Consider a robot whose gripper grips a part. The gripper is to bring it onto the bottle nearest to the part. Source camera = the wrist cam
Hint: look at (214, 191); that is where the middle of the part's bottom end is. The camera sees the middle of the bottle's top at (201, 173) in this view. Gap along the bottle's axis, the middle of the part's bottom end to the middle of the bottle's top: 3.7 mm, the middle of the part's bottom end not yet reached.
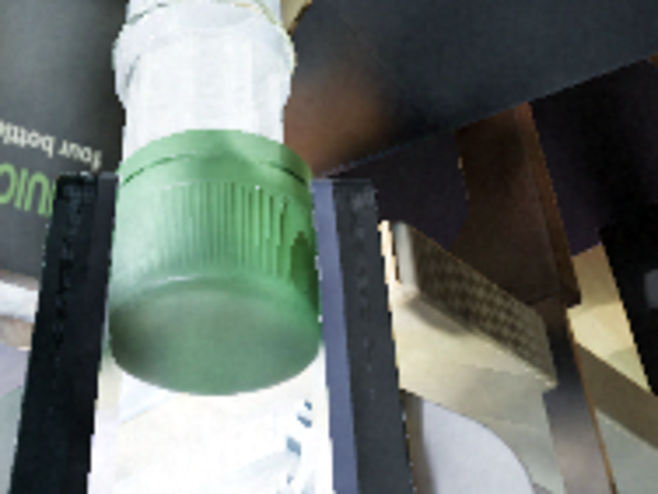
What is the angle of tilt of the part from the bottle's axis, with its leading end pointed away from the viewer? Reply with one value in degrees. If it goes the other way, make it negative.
0

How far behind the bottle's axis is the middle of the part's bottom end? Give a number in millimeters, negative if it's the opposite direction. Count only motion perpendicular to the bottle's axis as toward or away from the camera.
-2

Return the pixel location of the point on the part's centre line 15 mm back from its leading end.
(213, 311)

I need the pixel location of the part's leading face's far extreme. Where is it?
(213, 250)

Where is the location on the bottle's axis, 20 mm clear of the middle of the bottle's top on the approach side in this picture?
(198, 331)

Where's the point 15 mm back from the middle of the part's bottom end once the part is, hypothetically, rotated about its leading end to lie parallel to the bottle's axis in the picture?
(213, 311)

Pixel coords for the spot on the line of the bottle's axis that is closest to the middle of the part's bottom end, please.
(201, 200)

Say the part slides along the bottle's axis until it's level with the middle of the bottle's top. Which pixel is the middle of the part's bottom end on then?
(214, 165)
